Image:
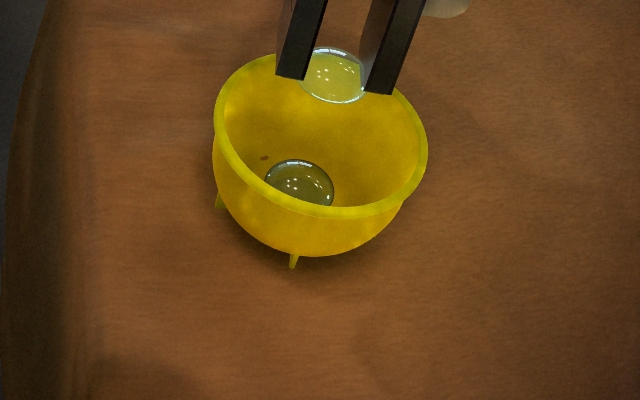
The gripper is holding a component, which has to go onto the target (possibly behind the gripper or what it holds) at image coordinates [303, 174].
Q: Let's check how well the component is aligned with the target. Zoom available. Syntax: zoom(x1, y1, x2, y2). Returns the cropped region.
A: zoom(180, 0, 410, 230)
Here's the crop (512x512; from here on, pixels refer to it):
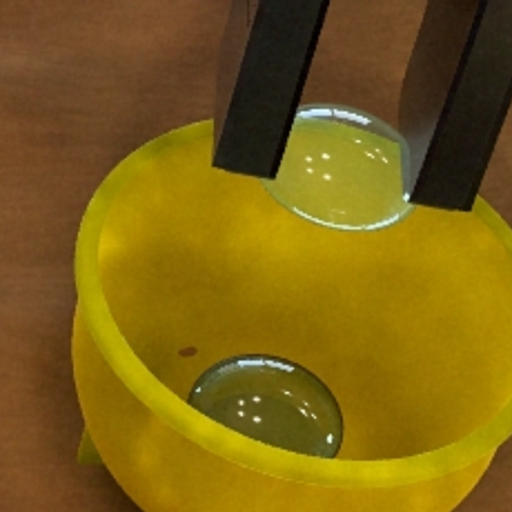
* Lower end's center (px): (332, 185)
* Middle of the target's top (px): (275, 389)
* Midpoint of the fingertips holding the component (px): (339, 137)
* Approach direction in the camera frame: [-0.23, 0.63, 0.74]
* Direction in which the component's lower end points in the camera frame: [-0.25, 0.70, 0.67]
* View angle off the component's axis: 52 deg
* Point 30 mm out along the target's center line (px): (331, 227)
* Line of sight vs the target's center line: 43 deg
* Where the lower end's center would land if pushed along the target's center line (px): (266, 377)
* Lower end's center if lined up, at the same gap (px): (342, 197)
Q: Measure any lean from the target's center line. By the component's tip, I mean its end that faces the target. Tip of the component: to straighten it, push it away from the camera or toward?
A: Away
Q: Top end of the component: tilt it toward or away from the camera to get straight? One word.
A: toward
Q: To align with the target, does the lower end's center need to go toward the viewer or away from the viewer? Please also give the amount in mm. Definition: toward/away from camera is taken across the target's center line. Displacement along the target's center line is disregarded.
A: Toward, 1 mm
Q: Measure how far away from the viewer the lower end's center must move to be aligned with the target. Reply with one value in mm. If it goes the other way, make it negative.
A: -1
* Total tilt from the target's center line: 5 deg
